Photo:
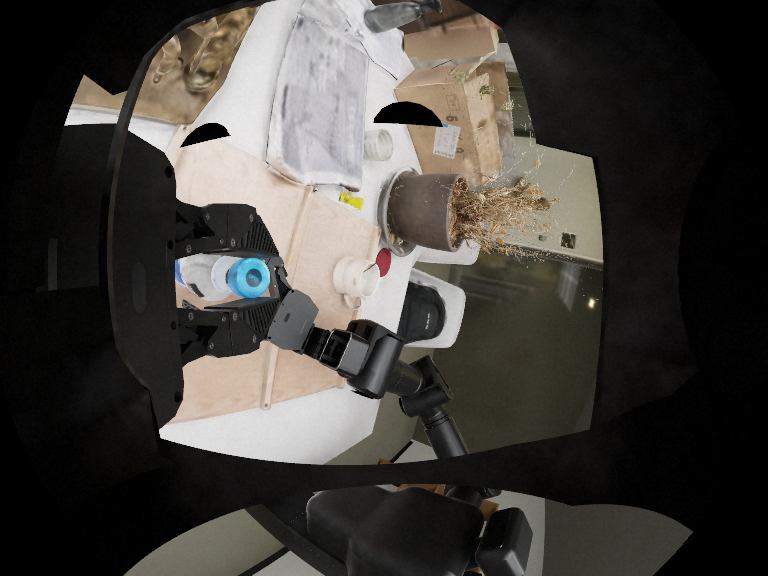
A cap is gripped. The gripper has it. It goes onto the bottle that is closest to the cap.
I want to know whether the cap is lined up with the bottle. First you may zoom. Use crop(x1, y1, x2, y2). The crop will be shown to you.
crop(190, 230, 290, 330)
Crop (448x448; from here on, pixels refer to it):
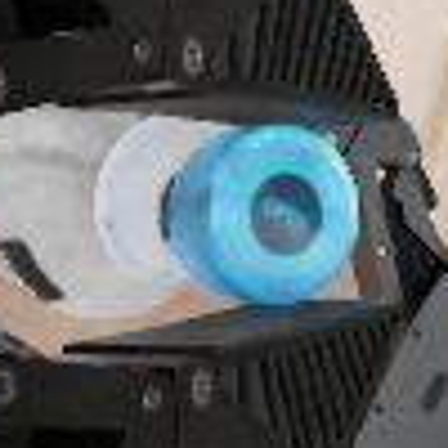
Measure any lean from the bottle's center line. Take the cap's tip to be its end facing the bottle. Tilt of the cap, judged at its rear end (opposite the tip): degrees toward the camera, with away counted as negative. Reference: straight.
10°
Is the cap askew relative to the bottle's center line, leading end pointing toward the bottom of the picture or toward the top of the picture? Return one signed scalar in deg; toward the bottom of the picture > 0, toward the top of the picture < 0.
8
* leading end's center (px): [245, 214]
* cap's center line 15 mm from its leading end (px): [281, 214]
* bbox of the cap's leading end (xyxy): [167, 127, 319, 301]
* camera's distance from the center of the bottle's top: 23.7 cm
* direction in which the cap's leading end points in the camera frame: [-0.81, -0.03, 0.59]
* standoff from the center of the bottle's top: 13.8 mm
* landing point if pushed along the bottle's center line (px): [209, 201]
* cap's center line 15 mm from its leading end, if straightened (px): [289, 230]
